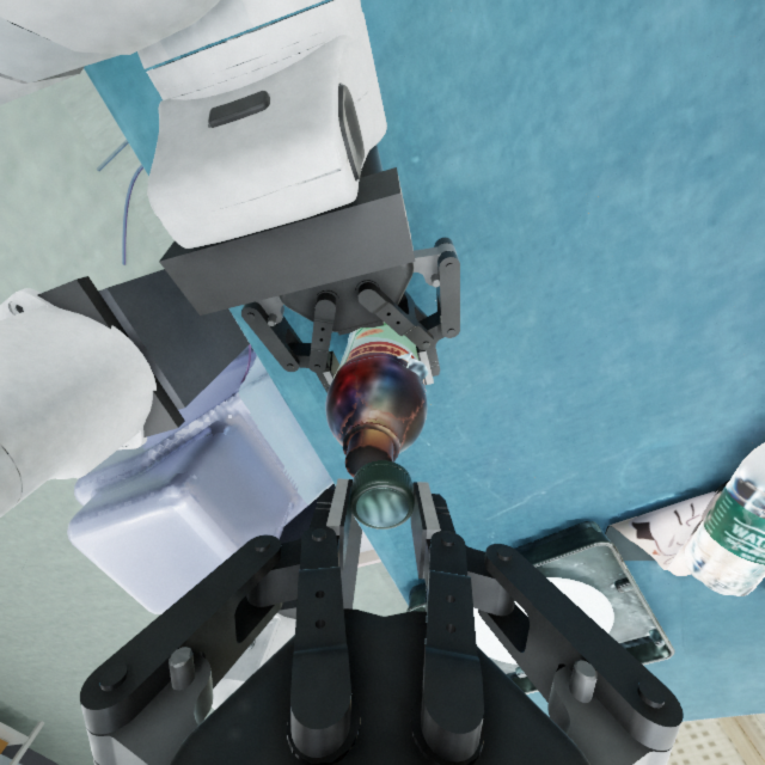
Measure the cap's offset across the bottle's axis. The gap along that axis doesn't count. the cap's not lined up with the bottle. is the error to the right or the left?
to the right

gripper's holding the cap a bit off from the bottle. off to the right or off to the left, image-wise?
to the right

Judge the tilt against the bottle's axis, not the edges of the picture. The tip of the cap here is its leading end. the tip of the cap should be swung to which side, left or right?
right

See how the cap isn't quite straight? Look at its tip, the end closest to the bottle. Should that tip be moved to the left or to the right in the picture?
Right

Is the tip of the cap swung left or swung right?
It's swung left.

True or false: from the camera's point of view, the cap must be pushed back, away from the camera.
True

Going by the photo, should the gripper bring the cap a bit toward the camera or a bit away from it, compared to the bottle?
A bit away from the camera, 2.9 mm.
